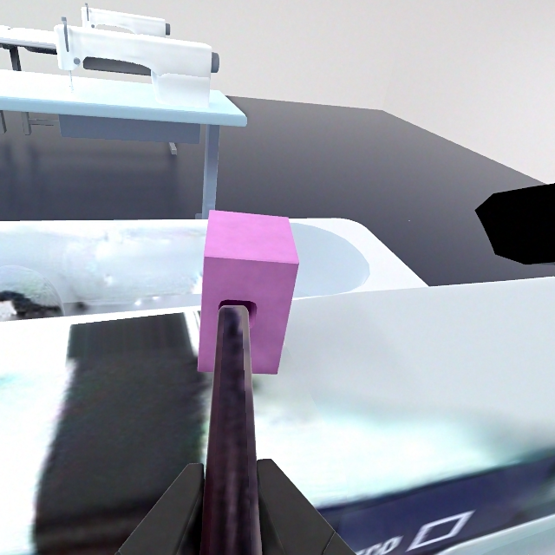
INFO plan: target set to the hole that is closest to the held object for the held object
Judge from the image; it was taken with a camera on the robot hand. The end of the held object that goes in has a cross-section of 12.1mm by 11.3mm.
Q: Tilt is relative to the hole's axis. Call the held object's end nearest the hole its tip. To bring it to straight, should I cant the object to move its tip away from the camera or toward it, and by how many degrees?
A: Tip away from the camera, 9.8°
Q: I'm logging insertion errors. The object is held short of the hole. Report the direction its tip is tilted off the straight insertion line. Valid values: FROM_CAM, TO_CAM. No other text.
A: TO_CAM
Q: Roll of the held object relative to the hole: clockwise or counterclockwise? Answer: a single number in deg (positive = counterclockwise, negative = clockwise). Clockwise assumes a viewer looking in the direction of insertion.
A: 5.6
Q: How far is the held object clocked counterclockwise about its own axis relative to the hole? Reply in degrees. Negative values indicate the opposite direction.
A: 5.6
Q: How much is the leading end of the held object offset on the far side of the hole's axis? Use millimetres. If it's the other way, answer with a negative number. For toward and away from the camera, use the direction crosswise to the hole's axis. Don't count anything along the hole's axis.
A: -8.4
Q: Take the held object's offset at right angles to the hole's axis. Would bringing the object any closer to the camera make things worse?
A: Yes
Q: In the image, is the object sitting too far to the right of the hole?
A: No
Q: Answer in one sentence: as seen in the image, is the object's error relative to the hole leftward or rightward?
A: Its error is leftward.
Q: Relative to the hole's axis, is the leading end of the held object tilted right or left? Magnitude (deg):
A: 0.3° right
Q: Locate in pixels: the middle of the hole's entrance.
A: [237, 314]
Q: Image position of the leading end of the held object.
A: [233, 312]
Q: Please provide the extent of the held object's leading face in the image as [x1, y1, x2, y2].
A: [219, 303, 247, 322]
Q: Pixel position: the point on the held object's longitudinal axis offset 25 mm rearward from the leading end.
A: [232, 369]
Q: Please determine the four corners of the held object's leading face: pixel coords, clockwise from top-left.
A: [219, 303], [247, 303], [247, 322], [220, 322]
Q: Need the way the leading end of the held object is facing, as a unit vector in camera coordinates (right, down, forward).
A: [-0.07, -0.68, 0.73]
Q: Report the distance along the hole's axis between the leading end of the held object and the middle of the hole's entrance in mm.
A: 9.7 mm
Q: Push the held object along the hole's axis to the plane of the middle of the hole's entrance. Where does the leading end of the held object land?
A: [233, 297]
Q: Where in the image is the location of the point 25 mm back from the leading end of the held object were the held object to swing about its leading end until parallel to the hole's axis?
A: [233, 360]
